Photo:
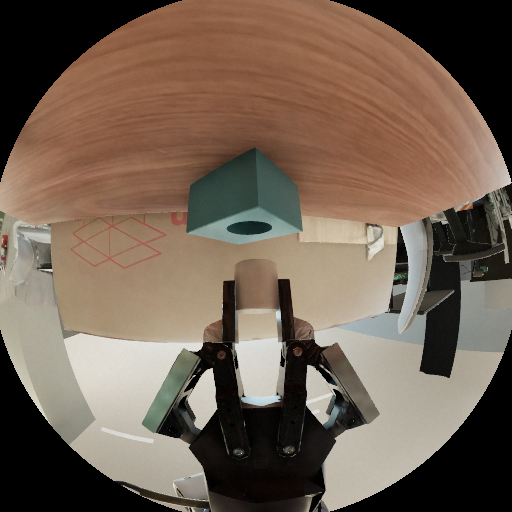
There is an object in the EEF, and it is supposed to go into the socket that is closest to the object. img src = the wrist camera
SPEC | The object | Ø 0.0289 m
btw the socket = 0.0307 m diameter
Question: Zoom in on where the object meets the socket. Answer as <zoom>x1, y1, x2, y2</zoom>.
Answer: <zoom>190, 170, 340, 320</zoom>
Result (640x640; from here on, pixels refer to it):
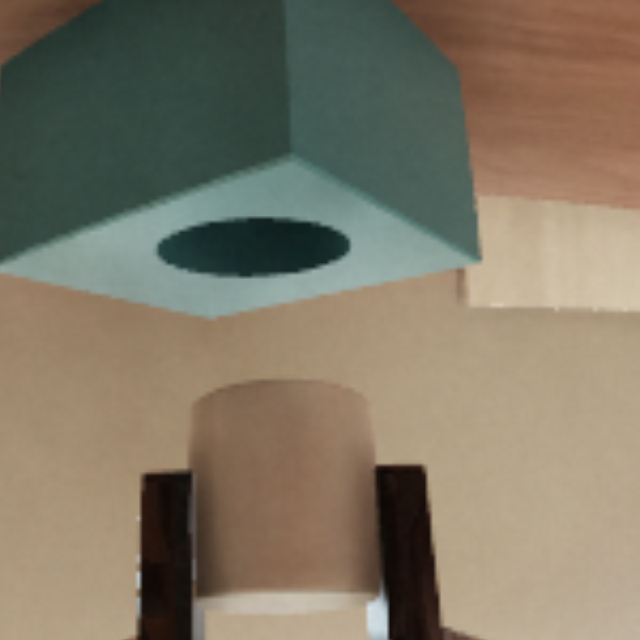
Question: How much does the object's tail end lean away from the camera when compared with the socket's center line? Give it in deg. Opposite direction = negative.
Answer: -15
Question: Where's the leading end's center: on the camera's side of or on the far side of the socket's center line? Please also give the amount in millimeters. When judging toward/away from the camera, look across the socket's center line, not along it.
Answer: Hard to tell from this view: probably between 3.0 mm to the camera's side and 7.0 mm to the far side. I'd look again from closer, or from another side.
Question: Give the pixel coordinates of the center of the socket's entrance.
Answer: (253, 250)
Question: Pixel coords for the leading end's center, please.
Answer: (280, 413)
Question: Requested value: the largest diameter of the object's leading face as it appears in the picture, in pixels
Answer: 185 px
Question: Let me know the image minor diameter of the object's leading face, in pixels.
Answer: 65 px
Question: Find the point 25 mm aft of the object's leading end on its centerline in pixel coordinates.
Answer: (286, 573)
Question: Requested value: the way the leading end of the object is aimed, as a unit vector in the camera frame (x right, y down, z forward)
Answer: [-0.03, -0.92, 0.40]
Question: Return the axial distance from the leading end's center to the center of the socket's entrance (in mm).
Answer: 25.1 mm
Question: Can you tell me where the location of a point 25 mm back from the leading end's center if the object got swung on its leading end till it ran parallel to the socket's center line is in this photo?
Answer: (287, 574)
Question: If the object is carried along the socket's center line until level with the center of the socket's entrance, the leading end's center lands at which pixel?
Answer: (274, 257)
